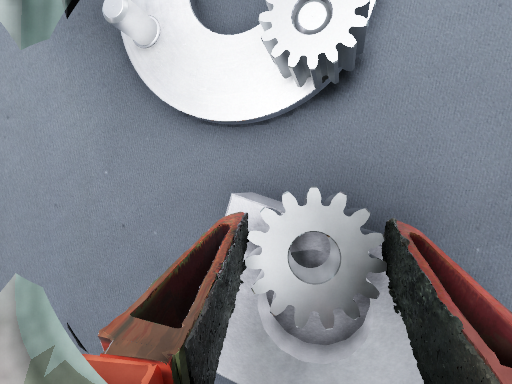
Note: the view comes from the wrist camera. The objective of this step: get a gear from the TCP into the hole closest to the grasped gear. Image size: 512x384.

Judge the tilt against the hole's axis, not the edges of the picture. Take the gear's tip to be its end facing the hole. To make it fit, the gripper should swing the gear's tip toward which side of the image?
Right
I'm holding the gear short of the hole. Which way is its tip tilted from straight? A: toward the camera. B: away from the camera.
B
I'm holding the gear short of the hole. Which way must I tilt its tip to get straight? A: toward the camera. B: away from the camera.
A
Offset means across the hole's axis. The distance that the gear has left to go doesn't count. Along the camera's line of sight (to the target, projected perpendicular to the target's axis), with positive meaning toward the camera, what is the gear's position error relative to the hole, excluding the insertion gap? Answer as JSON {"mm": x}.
{"mm": 23.1}
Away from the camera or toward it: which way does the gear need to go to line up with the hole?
away
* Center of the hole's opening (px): (312, 306)
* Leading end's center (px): (309, 247)
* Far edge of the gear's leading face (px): (292, 301)
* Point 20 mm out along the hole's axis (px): (307, 328)
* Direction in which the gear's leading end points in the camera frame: [0.12, 0.06, 0.99]
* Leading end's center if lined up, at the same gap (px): (311, 312)
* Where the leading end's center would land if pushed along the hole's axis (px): (311, 244)
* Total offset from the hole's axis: 24.5 mm
